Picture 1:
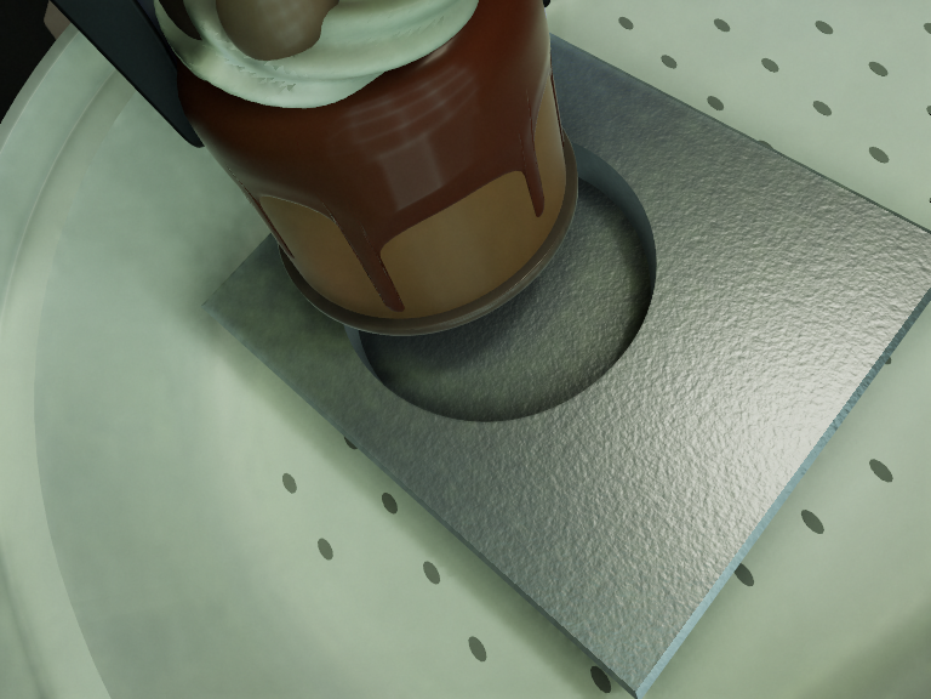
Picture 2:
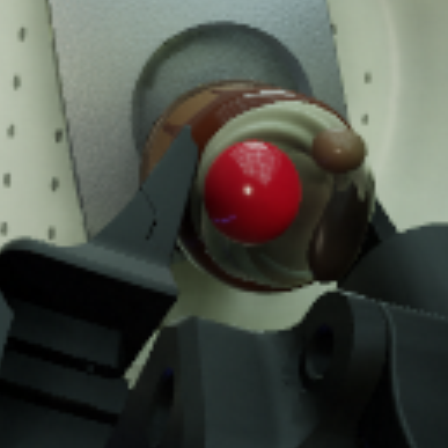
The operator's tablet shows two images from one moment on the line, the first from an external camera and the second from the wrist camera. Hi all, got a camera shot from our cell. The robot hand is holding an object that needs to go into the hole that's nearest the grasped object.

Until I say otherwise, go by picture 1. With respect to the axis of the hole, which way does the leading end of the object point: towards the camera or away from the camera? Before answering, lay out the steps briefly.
Leading end at [423, 199]
30 mm back along its center line: [376, 86]
If it were straight, that would be at [380, 98]
The difference has a component of 13.7 px away from the camera
At about 4.84 px/mm, that's 13.7 / 4.84 = 2.8 mm
Its rear end leans asin(2.8 / 30) = 5° that way, so its leading end points towards the camera
Answer: Towards
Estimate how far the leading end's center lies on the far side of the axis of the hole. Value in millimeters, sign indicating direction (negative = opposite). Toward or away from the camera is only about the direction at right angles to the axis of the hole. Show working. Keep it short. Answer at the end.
Picture 1: leading end at [423, 199], hole at [489, 263]
Picture 2: leading end at [235, 173], hole at [227, 116]
Let g be the gap along the axis, d the offset away from picture 1's camera, and s the offset to the right in picture 1
s ≈ -8.2 mm
In picture 1 it looks 16.1 mm out along the axis: 0.47 g + 0.88 d + 0.06 s = 16.1
In picture 2 it looks -1.3 mm out along the axis: 0.27 g - 0.52 d - 0.81 s = -1.3
Solving: g = 3.4 mm, d = 17.0 mm
Answer: 17.0
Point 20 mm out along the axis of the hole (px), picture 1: [474, 210]
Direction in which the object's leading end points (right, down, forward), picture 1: [0.19, 0.41, 0.89]
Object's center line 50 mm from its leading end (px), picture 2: [283, 196]
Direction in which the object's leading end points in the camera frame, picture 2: [-0.30, -0.02, 0.95]
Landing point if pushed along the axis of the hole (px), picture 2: [232, 173]
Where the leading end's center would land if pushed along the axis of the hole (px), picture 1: [427, 209]
